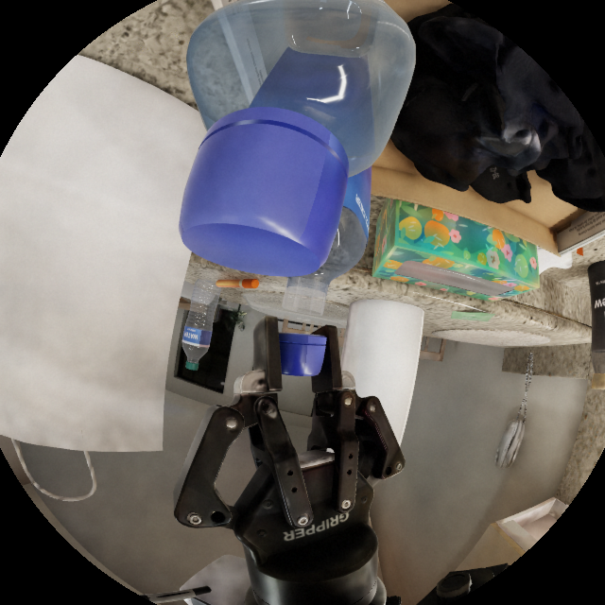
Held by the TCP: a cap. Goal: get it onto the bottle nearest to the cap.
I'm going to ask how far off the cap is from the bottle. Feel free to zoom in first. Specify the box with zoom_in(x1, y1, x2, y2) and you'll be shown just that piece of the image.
zoom_in(240, 290, 360, 410)
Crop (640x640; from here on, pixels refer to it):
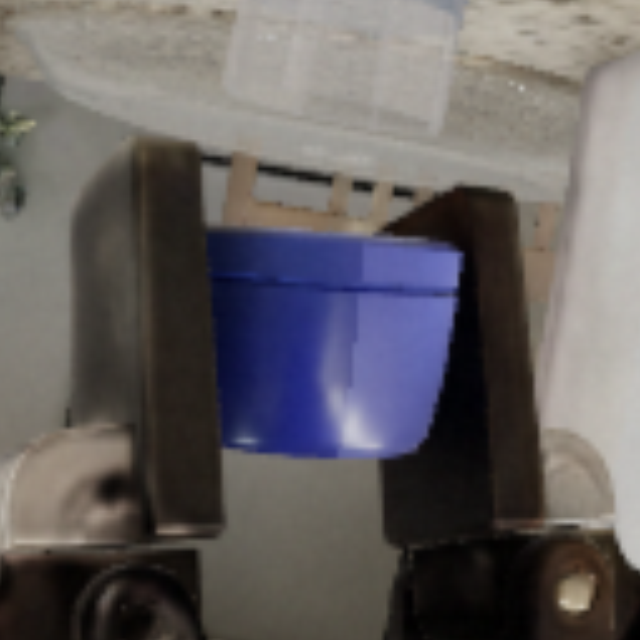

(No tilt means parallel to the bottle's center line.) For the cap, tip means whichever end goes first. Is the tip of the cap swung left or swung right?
It's swung left.

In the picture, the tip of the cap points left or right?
left

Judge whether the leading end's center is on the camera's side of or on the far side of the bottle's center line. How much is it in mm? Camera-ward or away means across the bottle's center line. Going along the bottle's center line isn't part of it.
Unclear from this view: probably between 18.0 mm to the camera's side and 2.0 mm to the far side. A closer look or another angle would help.

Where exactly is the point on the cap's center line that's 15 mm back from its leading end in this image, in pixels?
(299, 377)

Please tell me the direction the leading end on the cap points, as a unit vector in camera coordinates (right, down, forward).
[0.07, -0.98, 0.17]

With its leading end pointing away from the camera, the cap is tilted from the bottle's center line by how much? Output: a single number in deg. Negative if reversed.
1

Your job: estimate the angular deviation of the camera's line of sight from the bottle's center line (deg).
83°

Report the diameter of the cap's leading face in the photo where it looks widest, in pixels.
303 px

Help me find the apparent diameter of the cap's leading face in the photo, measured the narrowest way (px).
10 px

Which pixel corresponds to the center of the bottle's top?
(333, 110)

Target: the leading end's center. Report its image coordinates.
(310, 234)

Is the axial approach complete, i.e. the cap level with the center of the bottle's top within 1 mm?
No

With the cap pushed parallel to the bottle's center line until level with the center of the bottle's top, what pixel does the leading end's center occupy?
(335, 101)
